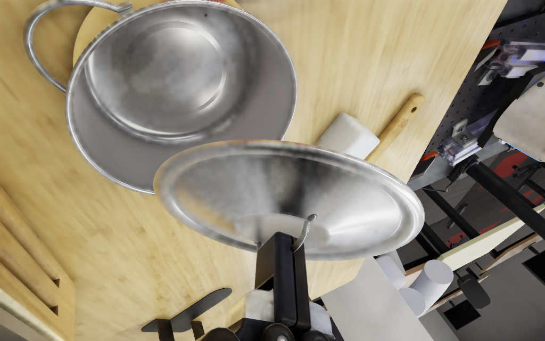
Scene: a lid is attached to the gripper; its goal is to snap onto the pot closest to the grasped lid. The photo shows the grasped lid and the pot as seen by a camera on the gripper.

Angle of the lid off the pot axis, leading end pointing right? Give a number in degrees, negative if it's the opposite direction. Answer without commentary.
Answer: 34
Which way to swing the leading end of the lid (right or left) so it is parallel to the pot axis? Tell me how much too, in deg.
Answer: Left, 34°
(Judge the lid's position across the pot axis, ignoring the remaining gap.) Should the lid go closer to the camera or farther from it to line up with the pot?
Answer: Closer
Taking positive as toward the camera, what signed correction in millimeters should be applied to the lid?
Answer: +23 mm
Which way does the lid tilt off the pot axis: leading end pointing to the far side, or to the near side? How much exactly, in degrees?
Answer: Near side, 2°
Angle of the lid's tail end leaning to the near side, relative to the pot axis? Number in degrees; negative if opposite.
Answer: -2
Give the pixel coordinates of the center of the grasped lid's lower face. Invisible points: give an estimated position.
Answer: x=283, y=215
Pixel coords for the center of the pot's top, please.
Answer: x=200, y=122
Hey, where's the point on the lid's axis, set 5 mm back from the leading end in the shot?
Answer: x=281, y=225
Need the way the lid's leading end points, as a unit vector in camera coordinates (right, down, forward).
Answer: [0.15, -0.84, 0.53]
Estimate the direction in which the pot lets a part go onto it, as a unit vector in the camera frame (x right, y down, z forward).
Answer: [-0.41, -0.69, 0.60]
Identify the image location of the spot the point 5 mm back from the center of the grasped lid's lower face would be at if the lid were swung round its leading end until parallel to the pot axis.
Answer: x=287, y=224
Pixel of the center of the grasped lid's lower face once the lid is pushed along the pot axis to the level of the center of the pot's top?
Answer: x=239, y=137
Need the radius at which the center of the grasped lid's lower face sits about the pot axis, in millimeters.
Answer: 28 mm
